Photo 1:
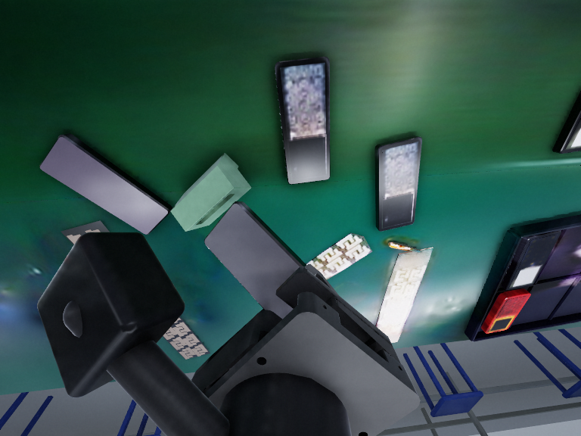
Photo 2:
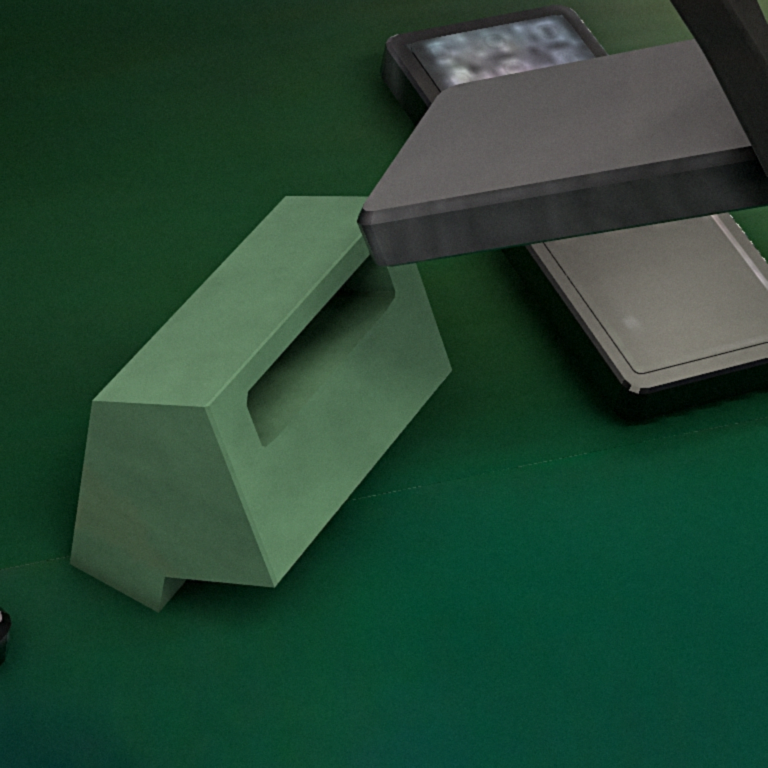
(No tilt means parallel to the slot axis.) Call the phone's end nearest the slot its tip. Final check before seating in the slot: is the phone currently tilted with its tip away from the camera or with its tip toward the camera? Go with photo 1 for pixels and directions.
It is tilted with its tip 9° away from the camera.
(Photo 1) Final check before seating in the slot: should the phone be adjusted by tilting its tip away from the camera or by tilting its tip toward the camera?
It should be adjusted by tilting its tip 9° toward the camera.
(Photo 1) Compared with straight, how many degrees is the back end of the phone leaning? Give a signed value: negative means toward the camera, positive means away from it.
-9°
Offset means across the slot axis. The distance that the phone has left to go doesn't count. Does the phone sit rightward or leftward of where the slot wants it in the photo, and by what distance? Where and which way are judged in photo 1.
Leftward, 1 mm
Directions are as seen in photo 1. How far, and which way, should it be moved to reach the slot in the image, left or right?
1 mm right
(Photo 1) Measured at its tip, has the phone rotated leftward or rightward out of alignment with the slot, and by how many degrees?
Leftward, 6°
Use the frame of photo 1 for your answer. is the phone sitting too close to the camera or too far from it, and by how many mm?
too close to the camera, 33 mm
